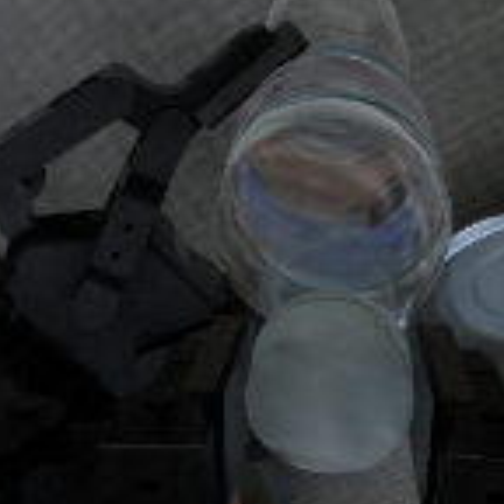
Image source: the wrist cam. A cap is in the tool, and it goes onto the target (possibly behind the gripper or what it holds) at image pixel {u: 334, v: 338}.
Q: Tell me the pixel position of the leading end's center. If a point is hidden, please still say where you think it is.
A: (331, 363)
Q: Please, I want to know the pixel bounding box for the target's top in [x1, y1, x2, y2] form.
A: [270, 285, 398, 386]
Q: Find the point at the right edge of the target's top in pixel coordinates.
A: (398, 337)
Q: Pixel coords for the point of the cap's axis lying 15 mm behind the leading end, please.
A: (328, 404)
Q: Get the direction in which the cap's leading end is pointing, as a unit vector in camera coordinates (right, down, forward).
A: [0.02, -0.30, 0.95]
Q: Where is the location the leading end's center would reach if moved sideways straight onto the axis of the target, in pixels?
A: (334, 354)
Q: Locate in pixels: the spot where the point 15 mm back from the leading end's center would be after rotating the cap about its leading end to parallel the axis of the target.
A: (332, 416)
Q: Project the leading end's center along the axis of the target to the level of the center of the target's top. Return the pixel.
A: (331, 347)
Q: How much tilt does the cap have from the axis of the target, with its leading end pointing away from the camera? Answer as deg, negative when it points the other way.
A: 10
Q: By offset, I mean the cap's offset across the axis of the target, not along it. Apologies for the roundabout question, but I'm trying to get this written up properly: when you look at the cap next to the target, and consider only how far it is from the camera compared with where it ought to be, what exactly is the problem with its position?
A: It's too far from the camera
